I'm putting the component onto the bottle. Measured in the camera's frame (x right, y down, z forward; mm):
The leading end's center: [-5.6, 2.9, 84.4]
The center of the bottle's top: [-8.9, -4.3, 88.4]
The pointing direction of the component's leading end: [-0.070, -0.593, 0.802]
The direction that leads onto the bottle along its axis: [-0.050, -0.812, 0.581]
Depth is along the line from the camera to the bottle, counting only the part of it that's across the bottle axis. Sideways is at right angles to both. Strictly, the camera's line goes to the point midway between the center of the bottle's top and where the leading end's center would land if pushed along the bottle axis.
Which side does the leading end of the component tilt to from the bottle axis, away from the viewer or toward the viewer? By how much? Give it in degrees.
18 degrees away
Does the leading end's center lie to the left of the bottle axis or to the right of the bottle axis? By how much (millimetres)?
3 mm right
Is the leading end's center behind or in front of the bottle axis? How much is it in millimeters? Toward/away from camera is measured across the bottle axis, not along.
1 mm behind
